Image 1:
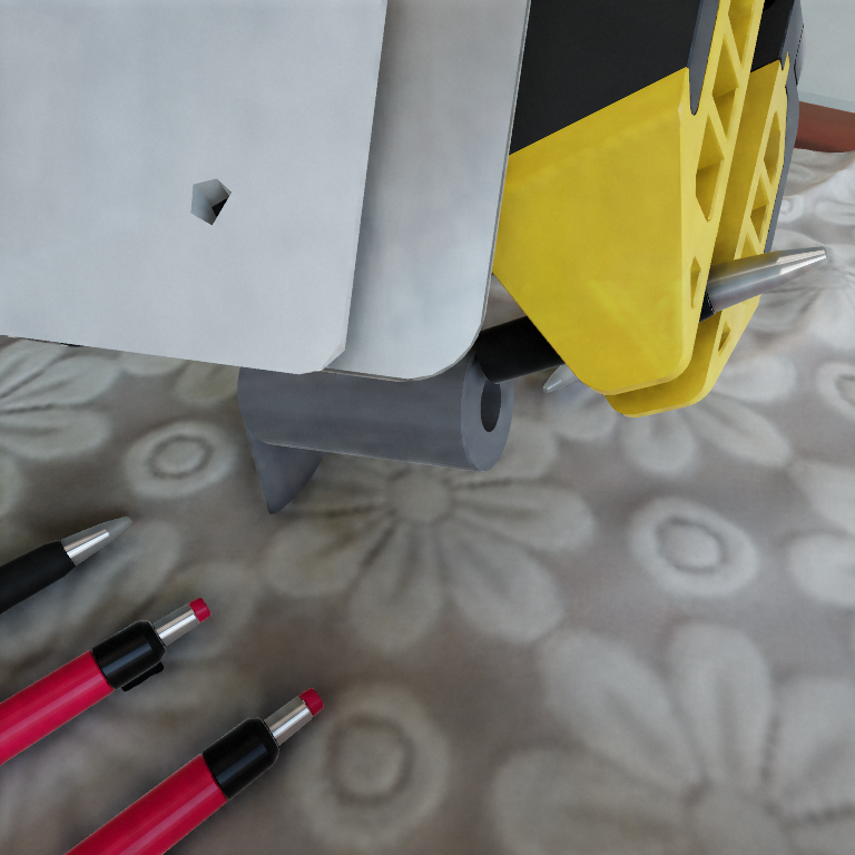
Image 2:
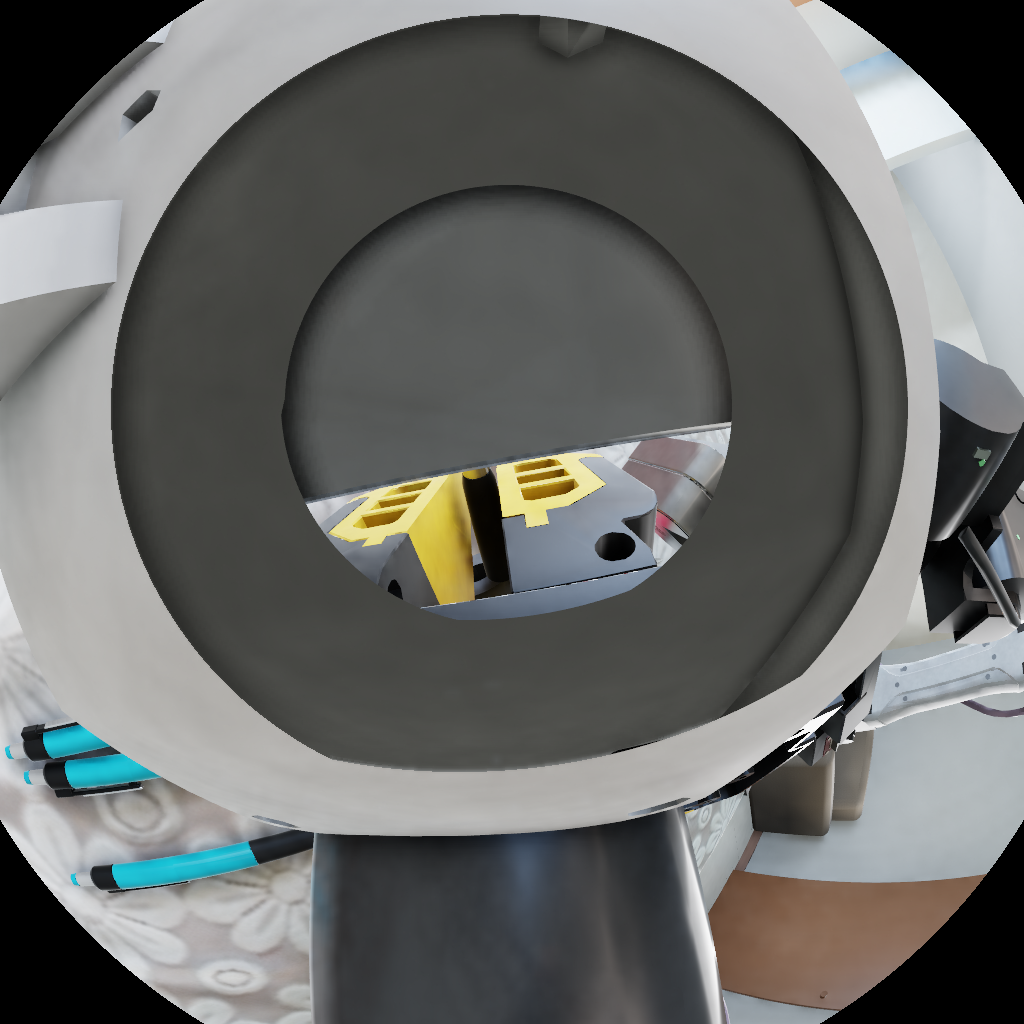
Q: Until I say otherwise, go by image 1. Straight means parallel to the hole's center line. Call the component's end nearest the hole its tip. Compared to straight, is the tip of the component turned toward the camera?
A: No

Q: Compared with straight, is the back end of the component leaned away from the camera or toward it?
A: Toward the camera

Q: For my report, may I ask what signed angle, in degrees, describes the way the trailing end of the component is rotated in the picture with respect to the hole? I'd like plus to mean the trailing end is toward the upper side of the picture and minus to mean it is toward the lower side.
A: +17°

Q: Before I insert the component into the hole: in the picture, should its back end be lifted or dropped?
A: Dropped

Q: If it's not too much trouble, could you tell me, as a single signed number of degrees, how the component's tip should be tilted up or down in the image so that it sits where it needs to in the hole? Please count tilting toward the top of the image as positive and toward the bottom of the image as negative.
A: +17°

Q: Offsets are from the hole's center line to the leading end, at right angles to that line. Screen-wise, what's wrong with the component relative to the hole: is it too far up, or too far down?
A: It's too far up on the screen.

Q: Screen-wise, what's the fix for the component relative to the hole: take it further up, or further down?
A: Take it further down on the screen.

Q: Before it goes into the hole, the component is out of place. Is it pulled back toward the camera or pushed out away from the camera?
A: Pulled back
